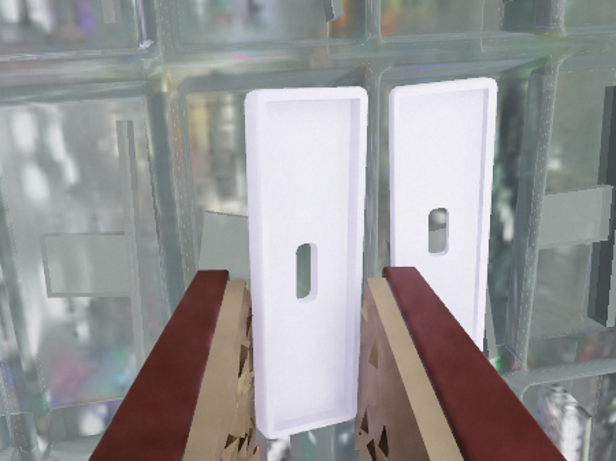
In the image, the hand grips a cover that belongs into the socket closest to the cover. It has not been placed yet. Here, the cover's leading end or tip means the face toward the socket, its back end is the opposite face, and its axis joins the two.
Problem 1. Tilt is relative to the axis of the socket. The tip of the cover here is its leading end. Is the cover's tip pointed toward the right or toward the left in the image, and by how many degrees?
Toward the left, 11°
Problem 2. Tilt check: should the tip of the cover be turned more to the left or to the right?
right
